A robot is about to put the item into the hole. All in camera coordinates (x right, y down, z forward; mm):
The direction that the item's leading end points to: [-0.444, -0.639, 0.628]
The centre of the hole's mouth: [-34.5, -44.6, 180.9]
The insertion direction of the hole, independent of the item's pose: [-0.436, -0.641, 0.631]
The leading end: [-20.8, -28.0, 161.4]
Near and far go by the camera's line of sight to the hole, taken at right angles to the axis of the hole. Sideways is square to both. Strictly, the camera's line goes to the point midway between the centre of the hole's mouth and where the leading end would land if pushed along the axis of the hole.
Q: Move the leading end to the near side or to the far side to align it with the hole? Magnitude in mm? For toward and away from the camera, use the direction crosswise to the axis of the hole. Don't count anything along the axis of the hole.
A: far side, 1.6 mm

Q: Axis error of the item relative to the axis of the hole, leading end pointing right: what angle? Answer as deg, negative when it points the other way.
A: 0

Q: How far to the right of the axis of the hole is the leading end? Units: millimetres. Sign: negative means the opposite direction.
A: 2.0
